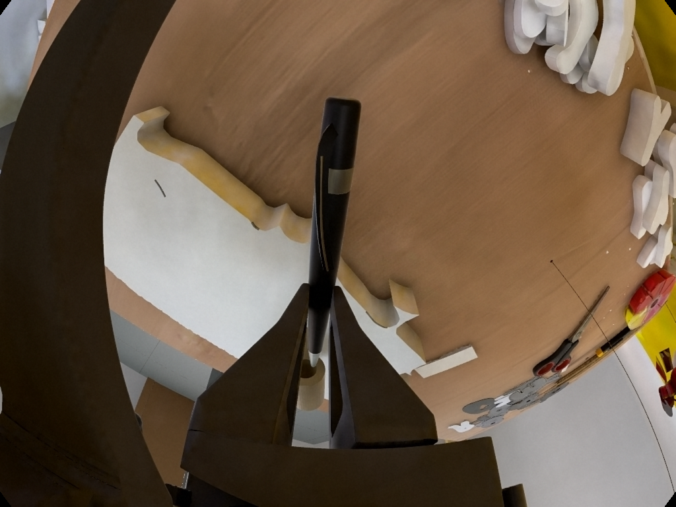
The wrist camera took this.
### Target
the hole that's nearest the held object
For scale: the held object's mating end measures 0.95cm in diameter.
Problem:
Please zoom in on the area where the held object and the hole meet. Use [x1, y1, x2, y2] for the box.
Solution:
[260, 310, 360, 410]
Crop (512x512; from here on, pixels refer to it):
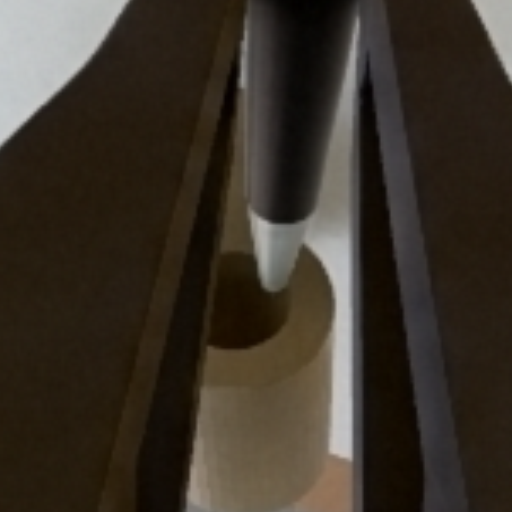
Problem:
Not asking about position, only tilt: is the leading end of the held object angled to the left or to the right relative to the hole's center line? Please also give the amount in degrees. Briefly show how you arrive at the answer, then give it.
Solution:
Leading end at (273, 284)
30 mm back along its center line: (287, 143)
If it were straight, that would be at (270, 137)
The difference has a component of 17.0 px to the right
At about 9.58 px/mm, that's 17.0 / 9.58 = 1.8 mm
Its back end leans asin(1.8 / 30) = 3° that way, so its leading end points to the left
=> Left, 3°
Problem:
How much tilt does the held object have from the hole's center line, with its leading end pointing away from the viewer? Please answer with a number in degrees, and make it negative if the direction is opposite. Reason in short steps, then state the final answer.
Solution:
Leading end at (273, 284)
30 mm back along its center line: (287, 143)
If it were straight, that would be at (270, 137)
The difference has a component of 5.8 px toward the viewer
At about 7.57 px/mm, that's 5.8 / 7.57 = 0.8 mm
Its back end leans asin(0.8 / 30) = 2° that way, so its leading end points away from the viewer
=> 2
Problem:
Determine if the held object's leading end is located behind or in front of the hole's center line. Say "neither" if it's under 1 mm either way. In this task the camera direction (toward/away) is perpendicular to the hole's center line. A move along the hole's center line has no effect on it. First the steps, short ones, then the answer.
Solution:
Leading end at (273, 284), hole at (233, 299)
Gap along the axis ≈ 0.4 mm
Pushed straight in, it lands at (273, 286)
Its miss has a component of 12.2 px away from the viewer
Scale that way ≈ 7.0 px/mm
Offset = 12.2 / 7.0 = 1.7 mm
=> Behind
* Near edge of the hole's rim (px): (234, 350)
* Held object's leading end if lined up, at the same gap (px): (232, 298)
